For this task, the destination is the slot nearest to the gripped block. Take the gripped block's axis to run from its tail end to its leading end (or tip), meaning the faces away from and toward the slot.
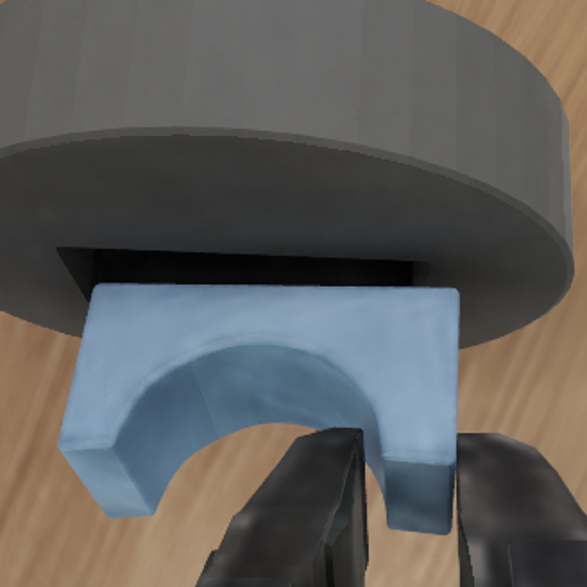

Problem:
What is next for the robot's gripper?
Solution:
Swing the gripped block's tail end 5° to the right and 15° further from the camera, pivoting on its leading end. Twist it 8° clockwise, as seen from its tail end. Shift the gripped block 6.8 mm to the left and 2.8 mm further from the camera. Then slide it straight in.
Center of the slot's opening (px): (246, 285)
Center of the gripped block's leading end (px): (281, 330)
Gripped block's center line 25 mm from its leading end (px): (261, 458)
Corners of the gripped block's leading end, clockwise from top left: (86, 280), (459, 285), (462, 377), (135, 367)
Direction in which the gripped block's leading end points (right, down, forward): [0.11, -0.83, 0.55]
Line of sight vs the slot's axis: 71°
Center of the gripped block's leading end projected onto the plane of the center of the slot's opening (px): (284, 282)
